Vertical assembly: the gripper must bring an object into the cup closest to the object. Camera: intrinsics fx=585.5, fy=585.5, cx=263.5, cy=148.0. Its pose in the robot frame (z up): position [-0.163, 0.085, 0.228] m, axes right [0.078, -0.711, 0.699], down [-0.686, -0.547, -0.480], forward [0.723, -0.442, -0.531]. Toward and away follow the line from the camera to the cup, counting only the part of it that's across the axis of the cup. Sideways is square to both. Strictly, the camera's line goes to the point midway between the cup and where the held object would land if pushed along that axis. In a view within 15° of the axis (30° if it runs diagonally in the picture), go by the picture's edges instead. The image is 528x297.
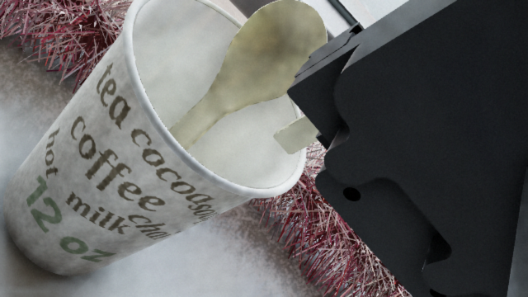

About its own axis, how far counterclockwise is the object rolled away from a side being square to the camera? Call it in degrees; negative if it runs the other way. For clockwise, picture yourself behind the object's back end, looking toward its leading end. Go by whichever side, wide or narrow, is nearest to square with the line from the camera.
+18
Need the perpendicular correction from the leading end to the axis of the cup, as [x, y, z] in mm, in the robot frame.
[19.4, 22.5, 0.0]
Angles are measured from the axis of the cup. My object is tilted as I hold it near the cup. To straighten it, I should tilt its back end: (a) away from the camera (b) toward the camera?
a
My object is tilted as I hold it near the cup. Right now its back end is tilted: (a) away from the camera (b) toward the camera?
b
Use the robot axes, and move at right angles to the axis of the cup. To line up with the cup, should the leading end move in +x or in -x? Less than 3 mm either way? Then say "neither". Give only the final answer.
+x
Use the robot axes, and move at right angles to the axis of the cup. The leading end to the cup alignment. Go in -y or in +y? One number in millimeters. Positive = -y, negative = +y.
-22
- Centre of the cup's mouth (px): (224, 86)
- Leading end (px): (282, 143)
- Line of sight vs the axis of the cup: 58°
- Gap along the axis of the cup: 9 mm
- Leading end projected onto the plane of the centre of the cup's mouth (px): (263, 156)
